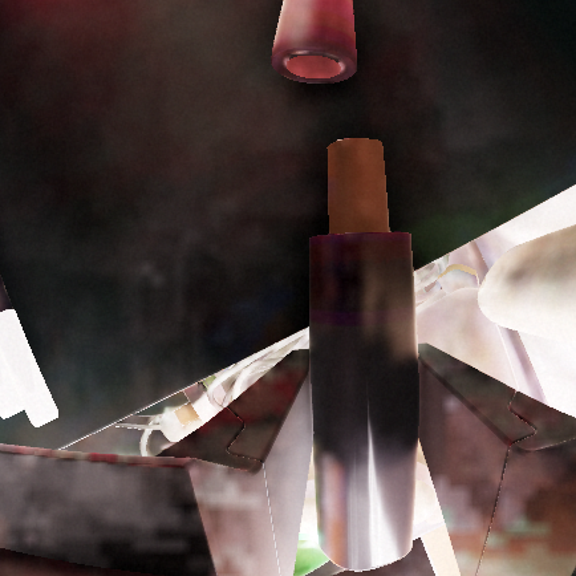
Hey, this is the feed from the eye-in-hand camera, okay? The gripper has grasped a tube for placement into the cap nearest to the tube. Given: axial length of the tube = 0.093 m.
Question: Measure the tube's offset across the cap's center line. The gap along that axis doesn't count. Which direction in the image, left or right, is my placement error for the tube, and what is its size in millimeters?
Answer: Right, 9.9 mm

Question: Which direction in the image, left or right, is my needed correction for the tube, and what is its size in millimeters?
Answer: Left, 9.9 mm

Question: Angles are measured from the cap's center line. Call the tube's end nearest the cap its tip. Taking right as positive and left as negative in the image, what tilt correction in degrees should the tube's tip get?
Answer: 7°

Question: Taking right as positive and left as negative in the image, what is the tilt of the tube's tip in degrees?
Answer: -7°

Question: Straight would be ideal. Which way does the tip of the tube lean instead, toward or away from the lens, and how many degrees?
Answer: Toward the lens, 5°

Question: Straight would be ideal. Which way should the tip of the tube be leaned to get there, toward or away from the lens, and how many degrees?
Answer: Away from the lens, 5°

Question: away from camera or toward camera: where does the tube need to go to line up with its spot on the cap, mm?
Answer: away from camera, 1.3 mm

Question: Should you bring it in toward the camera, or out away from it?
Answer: Out away from it

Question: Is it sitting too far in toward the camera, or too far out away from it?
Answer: Too far in toward the camera
